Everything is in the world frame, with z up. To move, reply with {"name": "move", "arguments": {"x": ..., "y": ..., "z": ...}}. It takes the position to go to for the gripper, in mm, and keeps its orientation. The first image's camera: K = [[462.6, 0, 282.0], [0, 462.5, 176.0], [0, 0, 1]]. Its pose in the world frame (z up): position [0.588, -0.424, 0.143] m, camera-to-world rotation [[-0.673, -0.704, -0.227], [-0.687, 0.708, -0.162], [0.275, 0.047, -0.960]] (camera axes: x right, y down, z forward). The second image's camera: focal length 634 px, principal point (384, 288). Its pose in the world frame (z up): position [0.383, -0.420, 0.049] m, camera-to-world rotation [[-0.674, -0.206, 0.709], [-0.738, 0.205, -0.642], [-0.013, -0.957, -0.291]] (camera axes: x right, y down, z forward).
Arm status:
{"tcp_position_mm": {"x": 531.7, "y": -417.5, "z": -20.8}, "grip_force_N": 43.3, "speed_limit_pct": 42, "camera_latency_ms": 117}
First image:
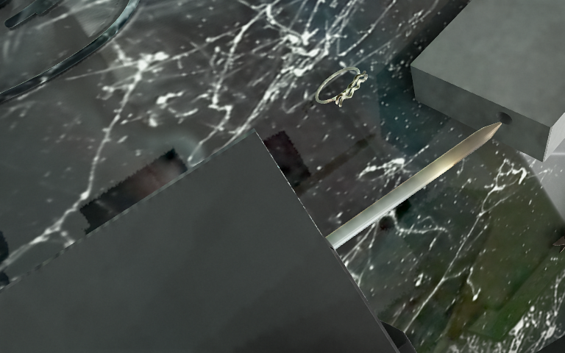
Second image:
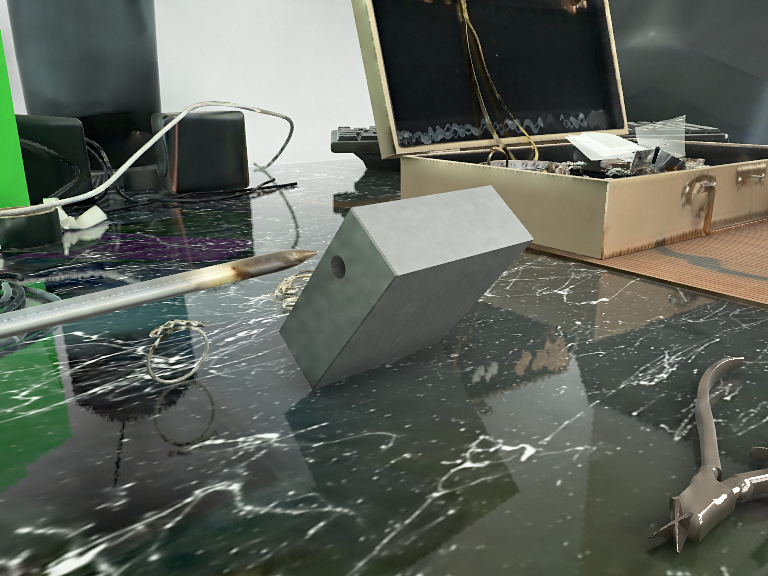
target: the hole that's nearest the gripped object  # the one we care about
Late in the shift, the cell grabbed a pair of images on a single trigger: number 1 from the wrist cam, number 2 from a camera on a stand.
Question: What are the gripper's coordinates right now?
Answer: {"x": 531.7, "y": -417.5, "z": -20.8}

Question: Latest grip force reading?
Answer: 43.3 N

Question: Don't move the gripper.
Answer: {"name": "move", "arguments": {"x": 531.7, "y": -417.5, "z": -20.8}}
